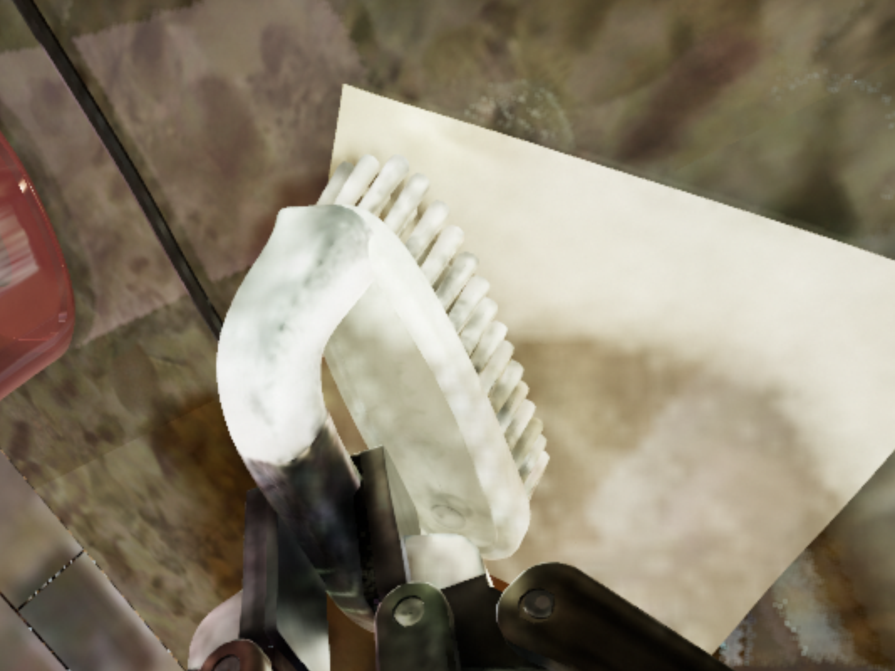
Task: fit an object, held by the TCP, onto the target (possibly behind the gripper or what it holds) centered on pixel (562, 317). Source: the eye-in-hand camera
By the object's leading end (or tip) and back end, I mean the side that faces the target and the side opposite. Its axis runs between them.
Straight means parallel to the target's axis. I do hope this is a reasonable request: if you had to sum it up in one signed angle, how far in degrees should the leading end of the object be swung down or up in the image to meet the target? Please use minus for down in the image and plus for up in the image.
-17°
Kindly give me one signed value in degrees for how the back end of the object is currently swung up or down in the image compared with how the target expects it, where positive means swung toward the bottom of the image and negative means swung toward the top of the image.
+17°
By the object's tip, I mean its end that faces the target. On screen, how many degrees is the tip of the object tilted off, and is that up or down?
17°, up
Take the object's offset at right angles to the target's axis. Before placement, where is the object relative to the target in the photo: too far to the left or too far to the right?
It's too far to the left.
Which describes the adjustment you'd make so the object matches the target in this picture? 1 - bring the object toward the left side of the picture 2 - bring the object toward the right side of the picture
2
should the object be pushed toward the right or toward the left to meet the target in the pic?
toward the right
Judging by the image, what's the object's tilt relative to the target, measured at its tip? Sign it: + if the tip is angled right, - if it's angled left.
5°
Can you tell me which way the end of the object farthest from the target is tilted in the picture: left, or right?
Left
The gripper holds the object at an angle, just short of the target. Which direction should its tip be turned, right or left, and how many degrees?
Left, 5 degrees
